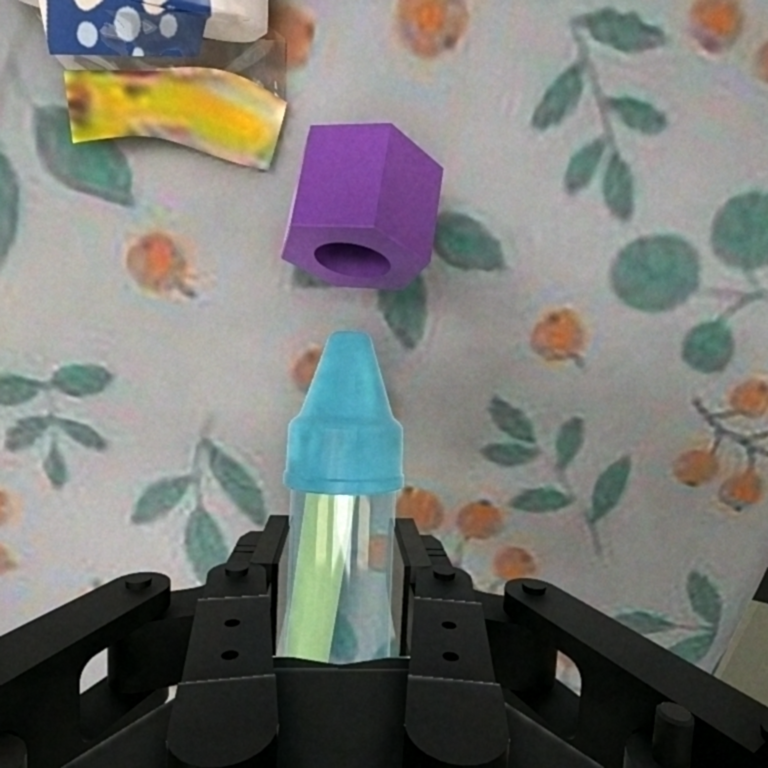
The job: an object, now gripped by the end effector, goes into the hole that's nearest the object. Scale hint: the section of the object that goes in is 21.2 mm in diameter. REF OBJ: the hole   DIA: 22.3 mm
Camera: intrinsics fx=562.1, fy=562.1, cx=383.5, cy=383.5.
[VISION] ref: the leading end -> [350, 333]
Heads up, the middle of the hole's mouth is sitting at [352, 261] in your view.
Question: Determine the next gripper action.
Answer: Swing the object's back end 7 deg to the left and 10 deg nearer to the camera, pivoting on its leading end. Move the object 3 mm to the left. Then guide it straight in.

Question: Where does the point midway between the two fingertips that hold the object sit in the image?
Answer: [340, 557]

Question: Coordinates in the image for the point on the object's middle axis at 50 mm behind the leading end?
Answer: [342, 513]

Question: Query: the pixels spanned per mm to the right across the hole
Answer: 3.5

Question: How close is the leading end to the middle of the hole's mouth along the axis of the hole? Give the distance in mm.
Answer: 22 mm
